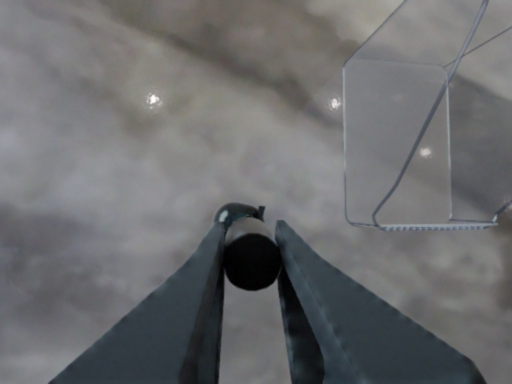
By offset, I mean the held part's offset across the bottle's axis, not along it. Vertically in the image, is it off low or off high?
Low
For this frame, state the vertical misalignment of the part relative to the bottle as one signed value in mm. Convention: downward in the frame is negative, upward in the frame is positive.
-3 mm
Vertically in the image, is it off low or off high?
Low
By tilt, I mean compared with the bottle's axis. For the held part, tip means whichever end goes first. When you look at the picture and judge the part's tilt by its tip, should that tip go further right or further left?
The tip should go further left.
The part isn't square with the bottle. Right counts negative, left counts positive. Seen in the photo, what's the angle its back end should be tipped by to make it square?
-6°
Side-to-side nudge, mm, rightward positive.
1 mm
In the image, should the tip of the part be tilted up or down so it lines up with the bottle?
down
